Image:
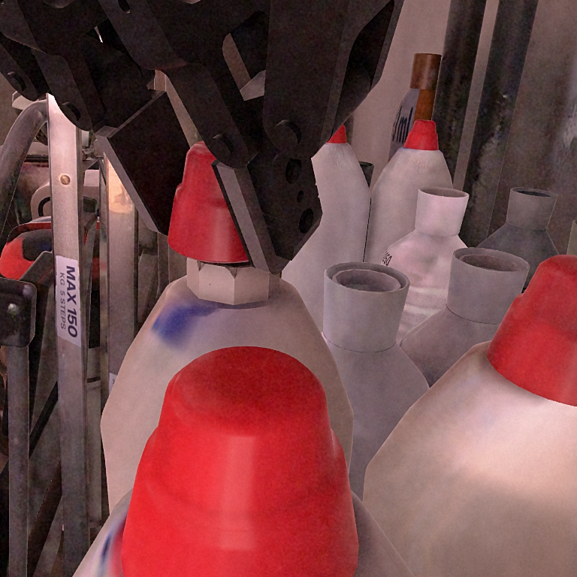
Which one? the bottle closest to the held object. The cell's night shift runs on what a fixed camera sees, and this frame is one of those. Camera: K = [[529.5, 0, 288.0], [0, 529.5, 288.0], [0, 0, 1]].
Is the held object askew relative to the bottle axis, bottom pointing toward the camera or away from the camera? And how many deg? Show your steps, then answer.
Bottom at (227, 240)
10 mm back along its center line: (226, 208)
If it were straight, that would be at (228, 207)
The difference has a component of 0.6 px toward the camera
At about 0.85 px/mm, that's 0.6 / 0.85 = 0.7 mm
Its rear end leans asin(0.7 / 10) = 4° that way, so its bottom points away from the camera
Final answer: away, 4°
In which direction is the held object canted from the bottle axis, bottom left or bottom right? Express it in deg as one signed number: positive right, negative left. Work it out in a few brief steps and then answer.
Bottom at (227, 240)
10 mm back along its center line: (226, 208)
If it were straight, that would be at (228, 207)
The difference has a component of 1.5 px left
At about 3.46 px/mm, that's 1.5 / 3.46 = 0.4 mm
Its rear end leans asin(0.4 / 10) = 2° that way, so its bottom points right
Final answer: 2
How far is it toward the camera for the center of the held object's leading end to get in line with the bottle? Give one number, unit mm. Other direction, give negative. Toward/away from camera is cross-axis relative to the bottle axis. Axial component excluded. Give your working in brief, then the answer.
Bottom at (227, 240), bottle at (234, 251)
Gap along the axis ≈ 4.5 mm
Pushed straight on, it lands at (227, 255)
Its miss has a component of 3.3 px toward the camera
Scale that way ≈ 1.06 px/mm
Offset = 3.3 / 1.06 = 3.1 mm
Final answer: -3.1
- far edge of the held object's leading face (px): (228, 220)
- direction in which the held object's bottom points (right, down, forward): [-0.03, 0.89, 0.45]
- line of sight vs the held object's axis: 68°
